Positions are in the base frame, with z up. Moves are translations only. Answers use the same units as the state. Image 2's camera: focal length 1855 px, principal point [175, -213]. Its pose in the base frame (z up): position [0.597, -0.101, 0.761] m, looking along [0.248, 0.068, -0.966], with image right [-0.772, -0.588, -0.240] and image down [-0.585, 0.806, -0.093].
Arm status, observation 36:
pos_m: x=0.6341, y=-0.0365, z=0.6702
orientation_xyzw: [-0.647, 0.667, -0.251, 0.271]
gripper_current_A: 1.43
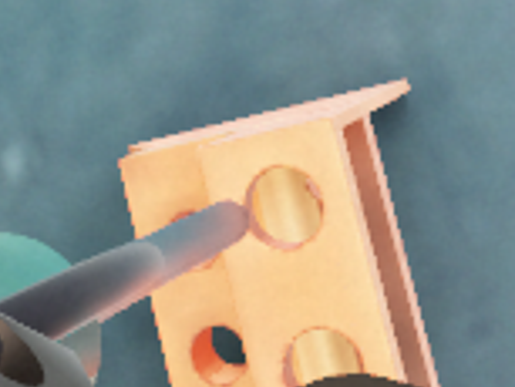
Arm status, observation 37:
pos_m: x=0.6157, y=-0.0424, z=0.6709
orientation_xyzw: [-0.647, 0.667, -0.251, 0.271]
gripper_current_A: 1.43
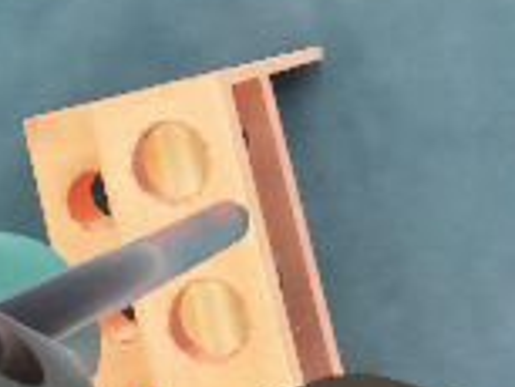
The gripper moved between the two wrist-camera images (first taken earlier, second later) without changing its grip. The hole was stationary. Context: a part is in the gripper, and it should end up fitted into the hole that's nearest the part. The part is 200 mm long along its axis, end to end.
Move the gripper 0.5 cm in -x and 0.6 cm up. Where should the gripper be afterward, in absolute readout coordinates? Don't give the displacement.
x=0.6107, y=-0.0424, z=0.6769

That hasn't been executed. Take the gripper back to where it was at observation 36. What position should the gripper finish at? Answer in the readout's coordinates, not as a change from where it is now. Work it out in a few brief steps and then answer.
Now at x=0.6157, y=-0.0424, z=0.6709
Move by x=0.0184, y=0.0059, z=-0.0007
x: 0.6157 + 0.0184 = 0.6341
y: -0.0424 + 0.0059 = -0.0365
z: 0.6709 - 0.0007 = 0.6702
Answer: x=0.6341, y=-0.0365, z=0.6702
